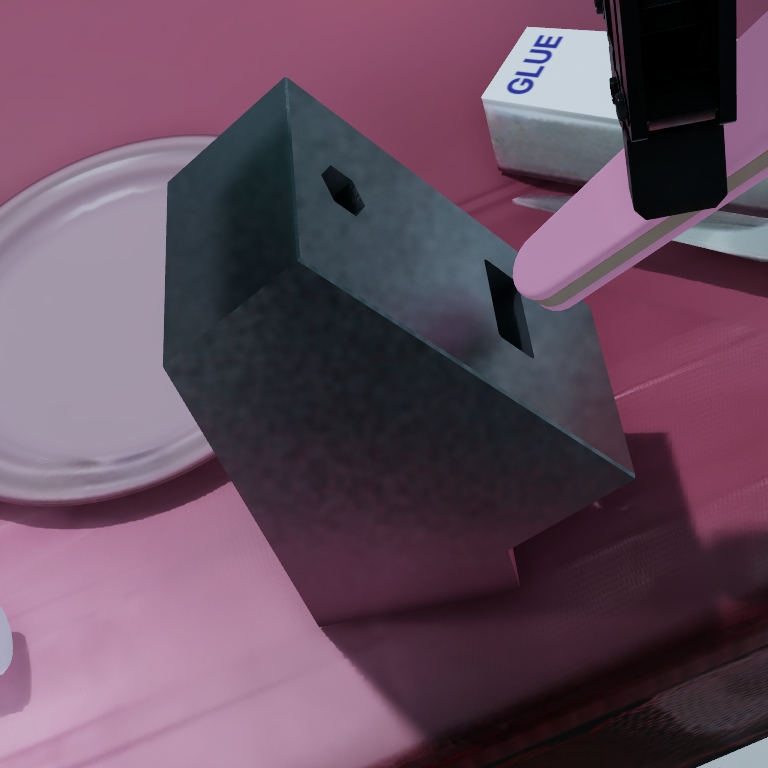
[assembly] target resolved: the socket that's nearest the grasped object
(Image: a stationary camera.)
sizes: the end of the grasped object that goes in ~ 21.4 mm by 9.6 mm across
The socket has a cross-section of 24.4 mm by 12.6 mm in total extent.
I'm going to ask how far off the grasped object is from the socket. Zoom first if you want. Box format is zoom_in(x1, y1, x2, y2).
zoom_in(338, 40, 768, 470)
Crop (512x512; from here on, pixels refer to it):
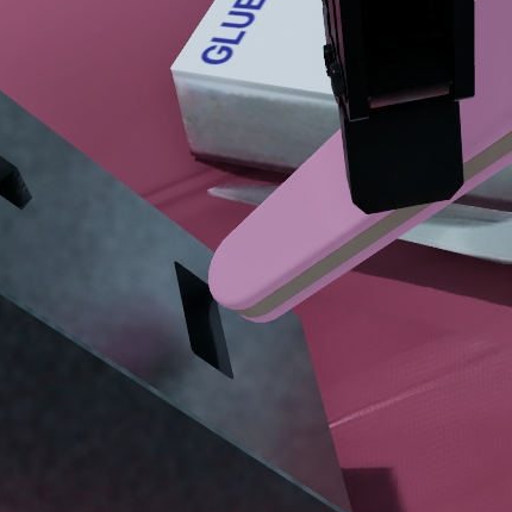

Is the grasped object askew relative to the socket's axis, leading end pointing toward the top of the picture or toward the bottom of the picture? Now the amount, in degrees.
Down, 4°

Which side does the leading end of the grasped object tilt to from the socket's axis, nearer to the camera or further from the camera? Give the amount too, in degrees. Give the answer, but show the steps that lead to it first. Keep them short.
If it were straight, the grasped object would be seen about 68° from end-on
It's seen about 67° from end-on
Its back end leans 68 - 67 = 1° nearer to the camera, so its leading end points further from the camera
So: Further, 1°

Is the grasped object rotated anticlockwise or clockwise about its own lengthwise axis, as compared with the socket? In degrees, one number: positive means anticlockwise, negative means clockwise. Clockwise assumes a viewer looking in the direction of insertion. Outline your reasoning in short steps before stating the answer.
Across its leading end, its midline runs from (218, 280) to (230, 317)
Matched to the socket, that would run from (219, 281) to (228, 316)
So it's rolled about 5° anticlockwise
So: 5

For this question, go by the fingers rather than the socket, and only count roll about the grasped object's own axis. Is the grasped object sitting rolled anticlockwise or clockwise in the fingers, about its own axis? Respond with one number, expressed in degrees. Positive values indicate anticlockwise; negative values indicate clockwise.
17

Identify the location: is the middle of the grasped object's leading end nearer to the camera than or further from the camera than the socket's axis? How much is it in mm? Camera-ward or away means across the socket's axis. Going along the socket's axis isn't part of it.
Nearer, 0.3 mm
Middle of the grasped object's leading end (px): (224, 298)
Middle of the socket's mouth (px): (203, 319)
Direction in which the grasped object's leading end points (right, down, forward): [-0.67, 0.54, 0.51]
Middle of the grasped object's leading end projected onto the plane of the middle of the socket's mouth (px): (200, 315)
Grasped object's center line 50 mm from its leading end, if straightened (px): (447, 145)
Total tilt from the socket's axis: 4°
